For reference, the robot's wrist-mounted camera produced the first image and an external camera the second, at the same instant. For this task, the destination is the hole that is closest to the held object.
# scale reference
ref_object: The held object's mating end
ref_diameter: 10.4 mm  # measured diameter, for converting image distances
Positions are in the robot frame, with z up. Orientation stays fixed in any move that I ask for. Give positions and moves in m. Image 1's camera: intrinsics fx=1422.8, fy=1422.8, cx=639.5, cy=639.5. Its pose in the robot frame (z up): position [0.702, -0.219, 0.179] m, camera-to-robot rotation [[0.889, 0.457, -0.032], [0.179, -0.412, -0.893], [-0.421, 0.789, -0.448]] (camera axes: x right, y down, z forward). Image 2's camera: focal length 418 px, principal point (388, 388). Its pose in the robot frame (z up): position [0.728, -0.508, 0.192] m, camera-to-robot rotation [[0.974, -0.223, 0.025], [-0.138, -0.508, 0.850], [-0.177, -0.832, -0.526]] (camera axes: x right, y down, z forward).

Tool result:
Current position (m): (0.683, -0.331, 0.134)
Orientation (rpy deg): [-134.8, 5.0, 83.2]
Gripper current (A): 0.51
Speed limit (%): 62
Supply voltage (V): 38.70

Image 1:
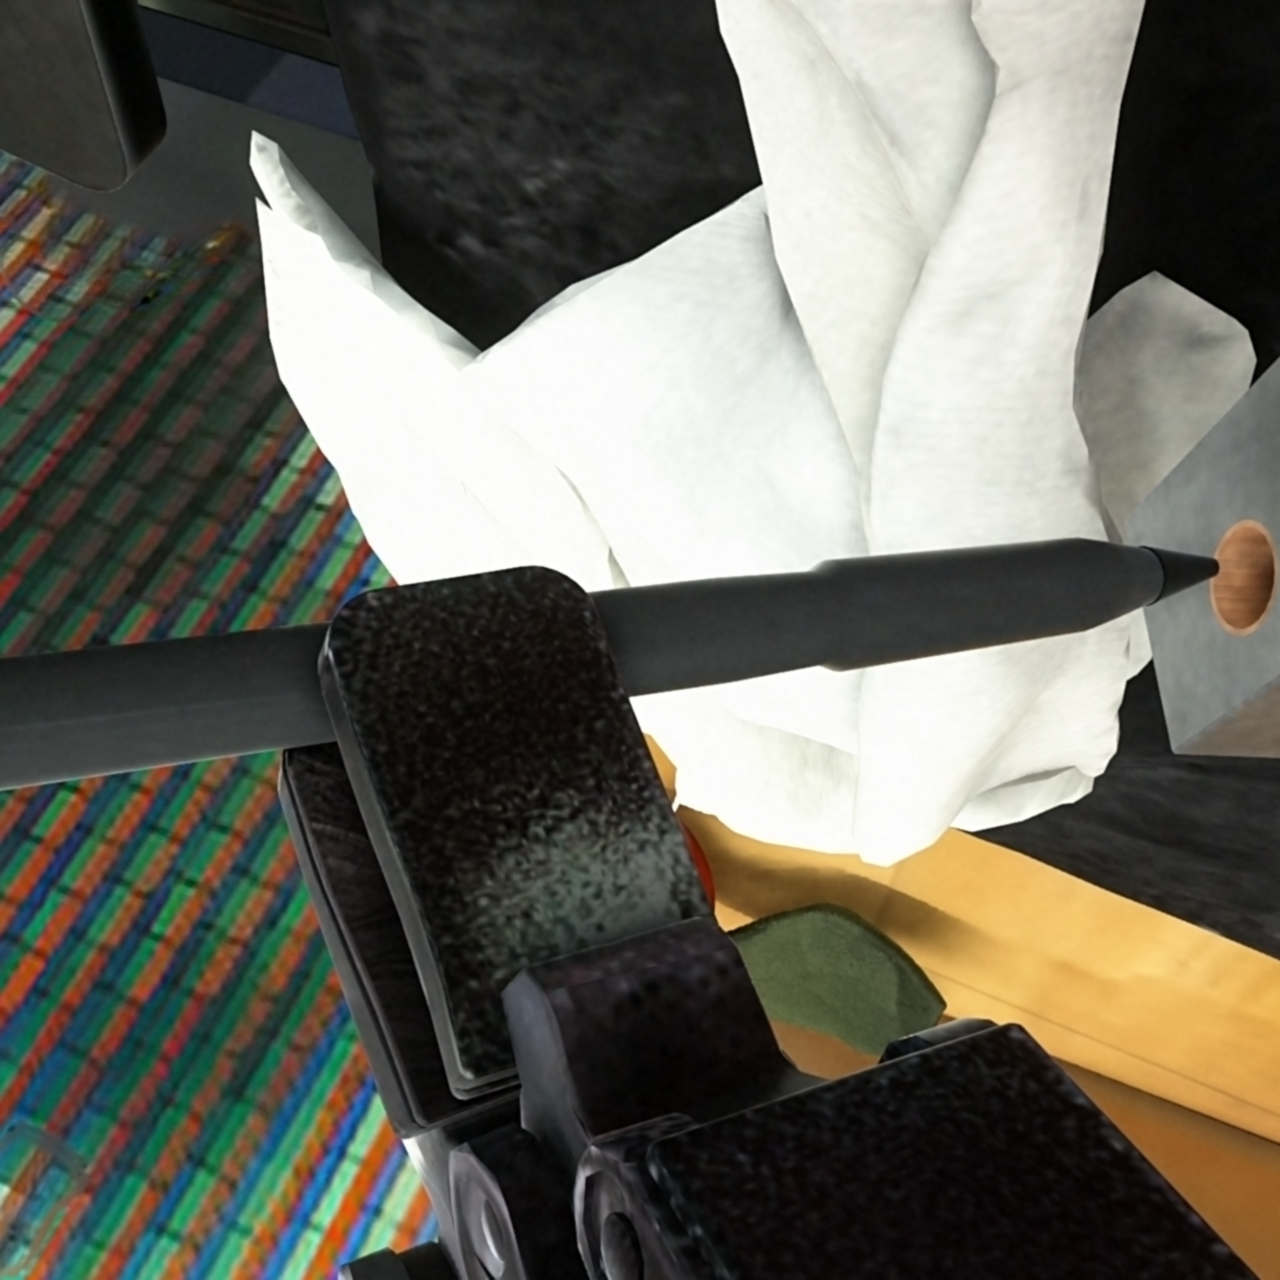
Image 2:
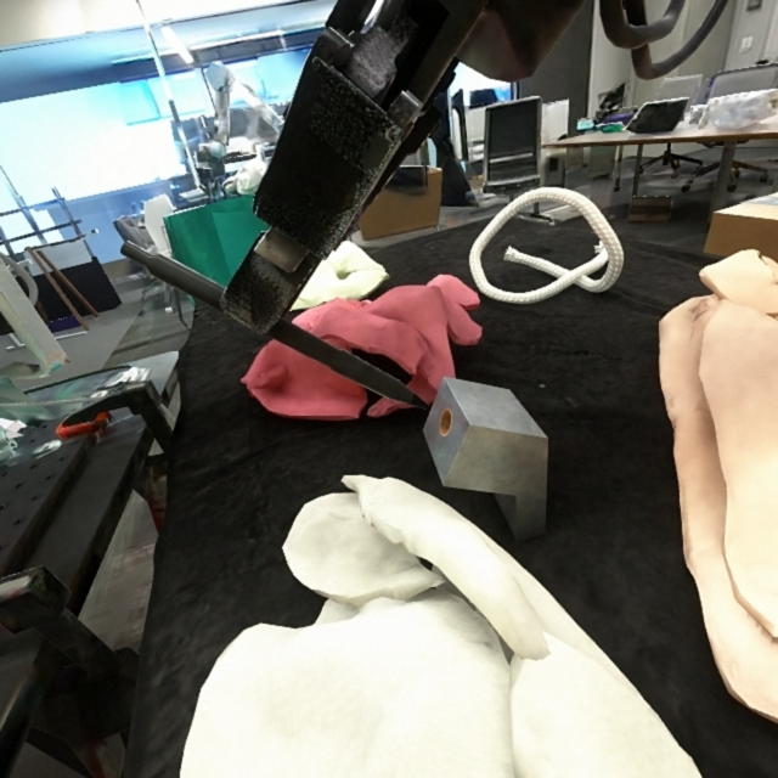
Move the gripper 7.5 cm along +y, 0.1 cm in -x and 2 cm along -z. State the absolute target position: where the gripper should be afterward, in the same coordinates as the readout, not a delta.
(0.682, -0.256, 0.114)
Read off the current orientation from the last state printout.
[-134.8, 5.0, 83.2]
